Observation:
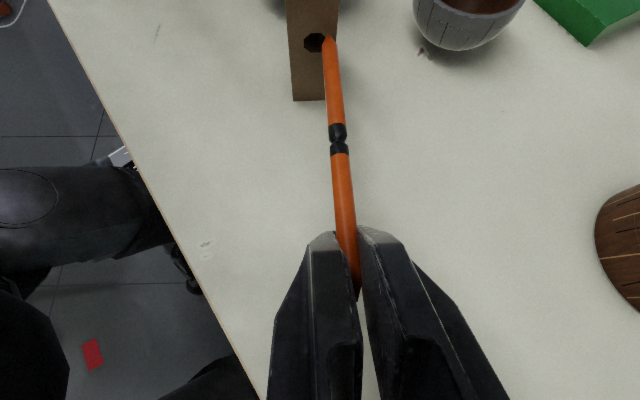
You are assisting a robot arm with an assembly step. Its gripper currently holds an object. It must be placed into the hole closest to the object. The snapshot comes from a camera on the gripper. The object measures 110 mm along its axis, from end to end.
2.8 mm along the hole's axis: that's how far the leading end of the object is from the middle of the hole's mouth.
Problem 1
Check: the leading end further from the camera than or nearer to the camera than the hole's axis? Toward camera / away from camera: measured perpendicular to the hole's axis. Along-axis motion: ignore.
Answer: nearer
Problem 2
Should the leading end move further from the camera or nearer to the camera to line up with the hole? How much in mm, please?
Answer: 4.4 mm further
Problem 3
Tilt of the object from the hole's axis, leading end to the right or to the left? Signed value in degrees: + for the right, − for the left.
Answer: 1
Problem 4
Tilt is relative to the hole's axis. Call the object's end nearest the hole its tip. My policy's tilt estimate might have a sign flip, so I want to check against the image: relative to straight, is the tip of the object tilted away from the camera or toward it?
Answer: The tip is tilted away from the camera.
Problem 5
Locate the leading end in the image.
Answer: (328, 37)
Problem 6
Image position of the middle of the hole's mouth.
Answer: (315, 43)
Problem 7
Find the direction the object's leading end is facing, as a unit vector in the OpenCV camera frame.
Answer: [-0.05, -0.90, 0.43]
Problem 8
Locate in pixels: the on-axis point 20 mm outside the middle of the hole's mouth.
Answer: (318, 78)
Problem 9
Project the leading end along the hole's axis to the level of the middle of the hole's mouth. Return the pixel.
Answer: (328, 33)
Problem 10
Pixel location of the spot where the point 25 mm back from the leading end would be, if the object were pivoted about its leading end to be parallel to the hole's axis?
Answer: (333, 84)
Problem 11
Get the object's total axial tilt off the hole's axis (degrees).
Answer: 4
